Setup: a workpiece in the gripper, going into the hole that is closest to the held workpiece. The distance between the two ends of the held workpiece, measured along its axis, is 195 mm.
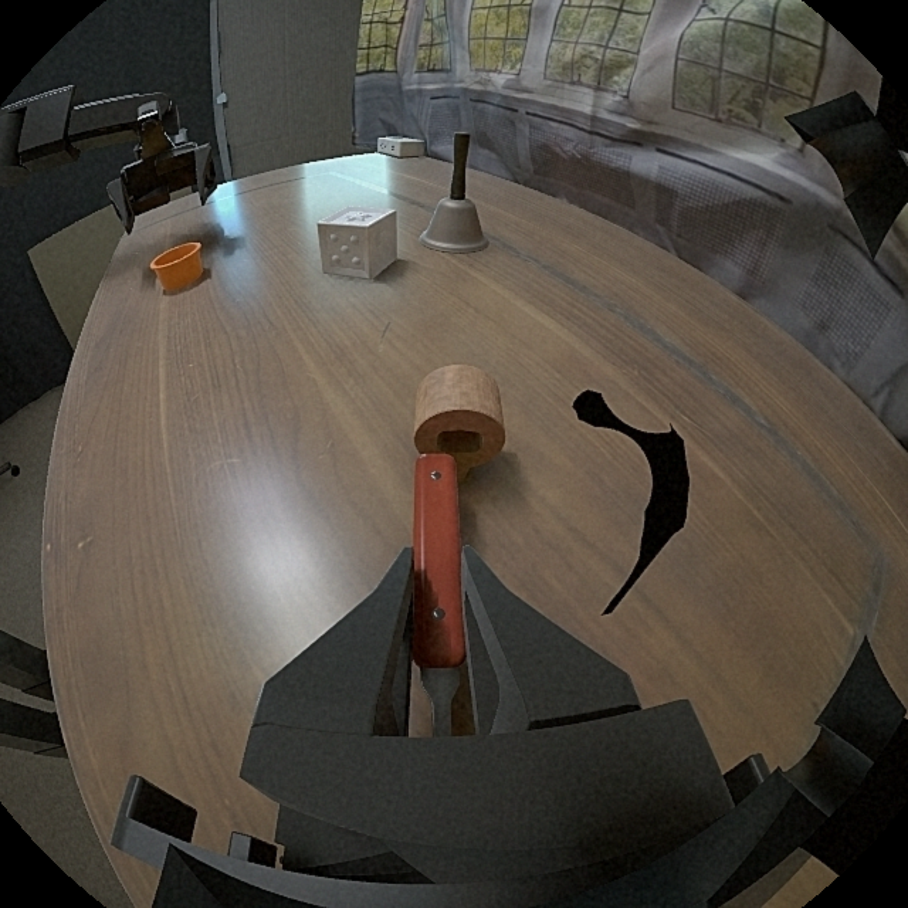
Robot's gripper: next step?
Swing the workpiece's back end 3.2 degrees further from the camera, pivoting on its leading end. Shift the workpiece 10.5 mm to the right and 3.2 mm nearer to the camera. Then guide it straight in.
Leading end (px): [435, 458]
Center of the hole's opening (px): [459, 441]
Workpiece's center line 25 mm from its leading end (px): [435, 506]
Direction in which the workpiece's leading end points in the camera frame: [-0.04, -0.75, 0.67]
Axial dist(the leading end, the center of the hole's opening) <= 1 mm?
No
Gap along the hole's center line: 6.4 mm
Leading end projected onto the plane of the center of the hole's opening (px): [435, 446]
